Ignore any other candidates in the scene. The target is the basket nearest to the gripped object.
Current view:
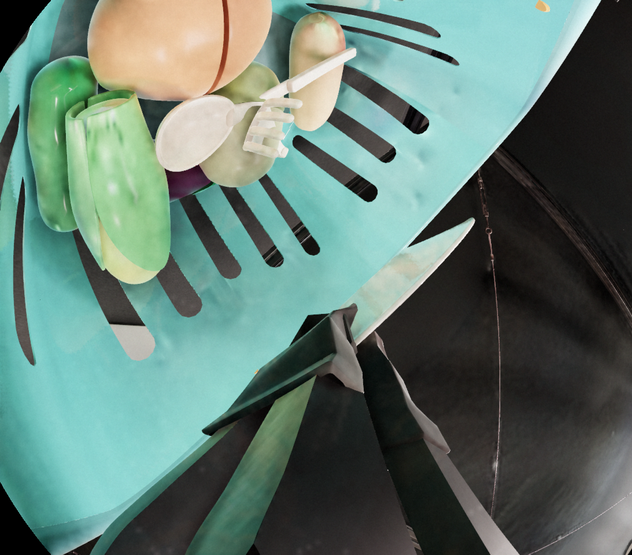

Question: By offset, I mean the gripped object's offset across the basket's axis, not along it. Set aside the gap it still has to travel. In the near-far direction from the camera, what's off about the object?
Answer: It's too far from the camera.
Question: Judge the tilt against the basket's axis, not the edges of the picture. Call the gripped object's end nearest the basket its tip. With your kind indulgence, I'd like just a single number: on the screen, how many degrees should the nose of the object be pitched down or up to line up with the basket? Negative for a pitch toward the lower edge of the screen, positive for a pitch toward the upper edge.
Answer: -3.2°
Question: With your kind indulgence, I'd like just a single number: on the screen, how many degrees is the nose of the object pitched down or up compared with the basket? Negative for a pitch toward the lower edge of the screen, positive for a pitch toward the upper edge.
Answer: +3.2°
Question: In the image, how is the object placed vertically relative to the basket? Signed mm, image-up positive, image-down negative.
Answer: -19 mm
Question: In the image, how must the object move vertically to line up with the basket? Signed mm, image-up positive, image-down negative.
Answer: +19 mm
